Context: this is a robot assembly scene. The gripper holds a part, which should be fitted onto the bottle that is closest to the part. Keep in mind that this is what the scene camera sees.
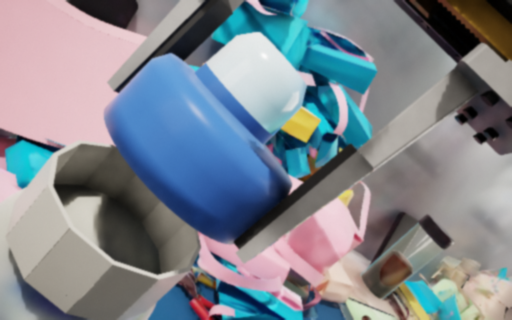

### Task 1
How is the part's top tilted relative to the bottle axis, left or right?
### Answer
right
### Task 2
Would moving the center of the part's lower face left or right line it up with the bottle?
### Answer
left
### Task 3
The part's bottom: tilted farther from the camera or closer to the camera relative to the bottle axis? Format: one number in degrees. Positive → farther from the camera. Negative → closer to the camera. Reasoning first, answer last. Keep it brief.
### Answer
If it were straight, the part would be seen about 64° from end-on
It's seen about 74° from end-on
Its top leans 74 - 64 = 10° farther from the camera, so its bottom points closer to the camera
Final answer: -10
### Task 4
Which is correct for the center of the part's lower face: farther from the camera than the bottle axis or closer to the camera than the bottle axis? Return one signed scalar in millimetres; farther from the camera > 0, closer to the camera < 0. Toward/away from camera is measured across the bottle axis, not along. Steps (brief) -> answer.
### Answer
Bottom at (178,171), bottle at (133,203)
Gap along the axis ≈ 13.0 mm
Pushed straight on, it lands at (153,197)
Its miss has a component of 18.1 px farther from the camera
Scale that way ≈ 1.68 px/mm
Offset = 18.1 / 1.68 = 10.8 mm
Final answer: 10.8
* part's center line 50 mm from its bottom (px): (292,65)
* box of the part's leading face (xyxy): [103, 103, 240, 244]
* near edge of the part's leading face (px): (157,197)
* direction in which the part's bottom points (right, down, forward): [-0.73, 0.67, 0.13]
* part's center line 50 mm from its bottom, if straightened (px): (285,58)
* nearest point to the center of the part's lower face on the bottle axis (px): (158,175)
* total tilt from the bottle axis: 10°
